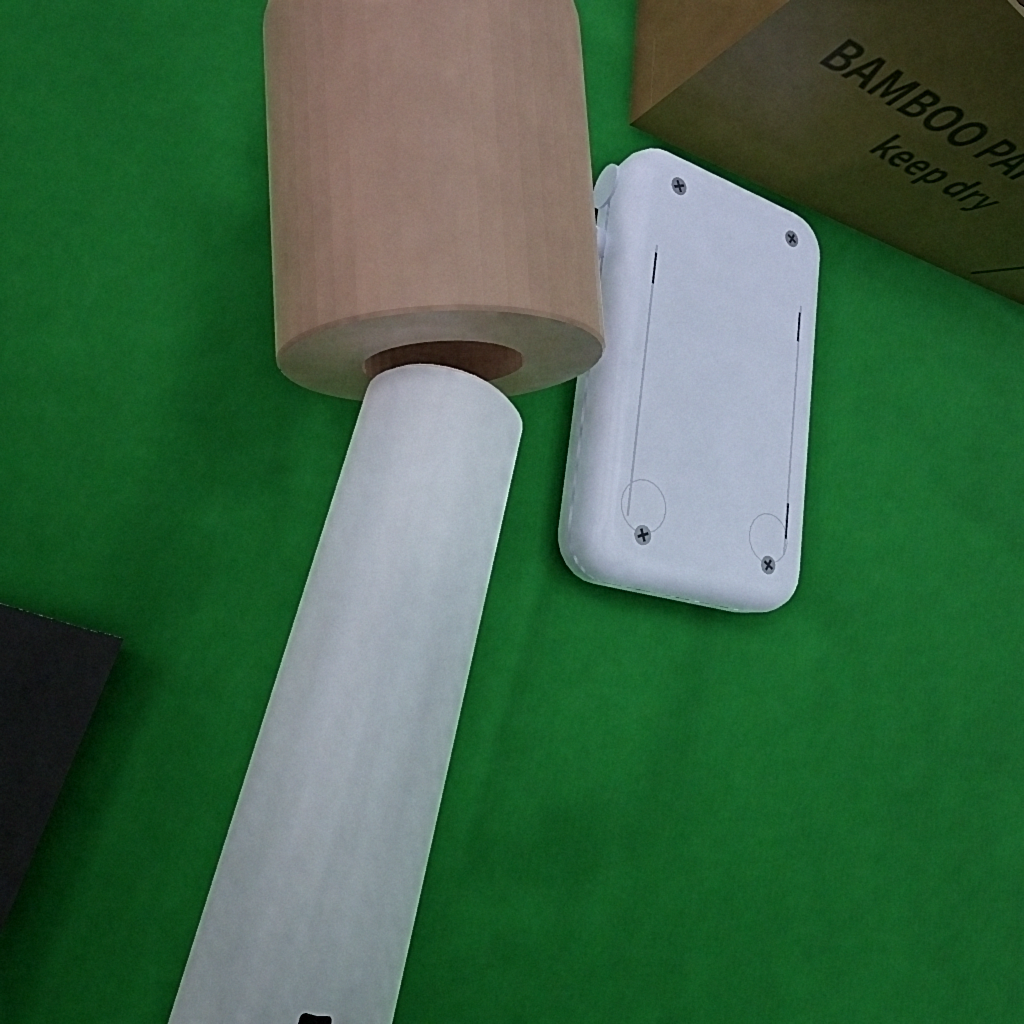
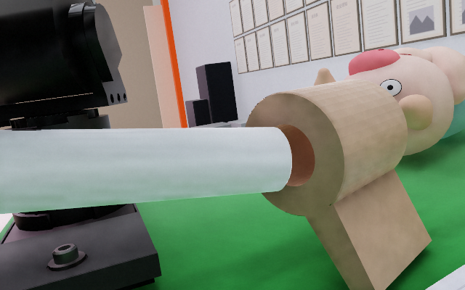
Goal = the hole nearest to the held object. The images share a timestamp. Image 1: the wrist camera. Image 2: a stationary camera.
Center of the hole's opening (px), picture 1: x=444, y=365
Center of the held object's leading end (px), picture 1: x=447, y=404
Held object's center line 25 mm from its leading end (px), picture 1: x=407, y=553
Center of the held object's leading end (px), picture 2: x=277, y=158
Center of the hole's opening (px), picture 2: x=287, y=155
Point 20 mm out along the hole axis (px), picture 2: x=253, y=168
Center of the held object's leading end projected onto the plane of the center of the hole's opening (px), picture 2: x=287, y=155
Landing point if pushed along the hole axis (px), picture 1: x=444, y=365
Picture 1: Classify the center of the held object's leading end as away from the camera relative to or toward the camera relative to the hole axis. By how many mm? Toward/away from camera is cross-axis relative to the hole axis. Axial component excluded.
0.2 mm toward
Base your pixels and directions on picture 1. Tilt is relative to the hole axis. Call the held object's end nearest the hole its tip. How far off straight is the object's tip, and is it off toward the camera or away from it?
17°, away from the camera
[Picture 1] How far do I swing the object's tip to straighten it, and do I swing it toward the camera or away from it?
17°, toward the camera
